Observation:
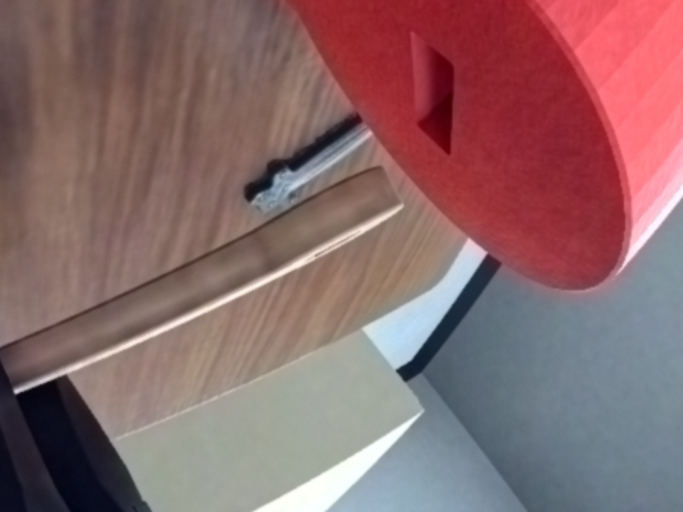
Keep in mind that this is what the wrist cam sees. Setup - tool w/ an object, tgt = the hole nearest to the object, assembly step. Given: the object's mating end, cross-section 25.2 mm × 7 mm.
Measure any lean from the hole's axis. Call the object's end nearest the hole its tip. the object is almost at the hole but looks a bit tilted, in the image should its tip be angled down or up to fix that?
its tip should be angled up.

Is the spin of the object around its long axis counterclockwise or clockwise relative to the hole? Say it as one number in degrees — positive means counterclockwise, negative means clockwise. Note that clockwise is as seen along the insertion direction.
-19

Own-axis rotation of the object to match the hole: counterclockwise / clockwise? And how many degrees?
19° counterclockwise

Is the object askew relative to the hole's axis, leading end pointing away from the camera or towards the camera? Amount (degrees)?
1° towards

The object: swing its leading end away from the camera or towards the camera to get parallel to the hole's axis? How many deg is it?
1° away

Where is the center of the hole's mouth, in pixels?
(432, 98)

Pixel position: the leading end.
(392, 188)

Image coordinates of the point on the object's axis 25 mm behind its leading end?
(250, 263)

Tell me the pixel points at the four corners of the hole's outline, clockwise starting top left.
(410, 29), (453, 65), (449, 156), (415, 124)

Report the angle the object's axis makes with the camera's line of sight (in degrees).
76

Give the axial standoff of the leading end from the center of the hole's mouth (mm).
14.6

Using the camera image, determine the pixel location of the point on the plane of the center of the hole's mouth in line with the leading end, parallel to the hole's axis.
(457, 129)
